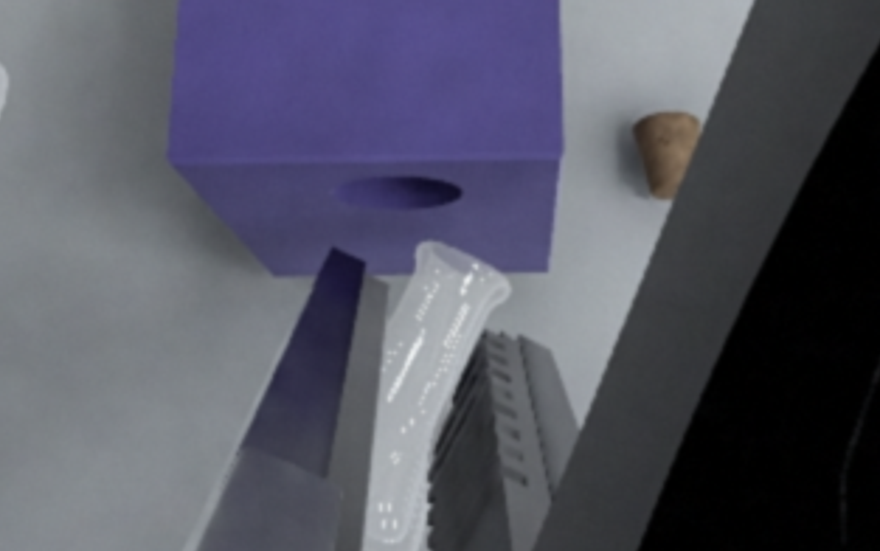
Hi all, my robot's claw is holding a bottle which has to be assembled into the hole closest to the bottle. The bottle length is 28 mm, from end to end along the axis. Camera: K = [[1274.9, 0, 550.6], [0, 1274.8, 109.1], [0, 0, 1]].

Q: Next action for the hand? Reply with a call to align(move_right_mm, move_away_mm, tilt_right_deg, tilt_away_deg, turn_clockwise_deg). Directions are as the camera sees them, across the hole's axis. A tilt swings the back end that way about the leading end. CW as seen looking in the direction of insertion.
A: align(-6.7, -9.9, 26, 3, 0)
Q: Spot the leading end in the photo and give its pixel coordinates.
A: (466, 264)
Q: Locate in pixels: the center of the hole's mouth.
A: (397, 193)
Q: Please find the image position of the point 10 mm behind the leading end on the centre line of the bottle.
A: (421, 354)
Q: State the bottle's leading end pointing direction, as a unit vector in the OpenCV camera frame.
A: [0.42, -0.83, 0.37]
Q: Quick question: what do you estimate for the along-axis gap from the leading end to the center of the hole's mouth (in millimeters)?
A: 4.6
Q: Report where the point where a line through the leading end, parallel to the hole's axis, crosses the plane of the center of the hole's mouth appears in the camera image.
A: (466, 219)
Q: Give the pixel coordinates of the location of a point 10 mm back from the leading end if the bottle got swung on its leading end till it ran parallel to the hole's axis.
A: (467, 365)
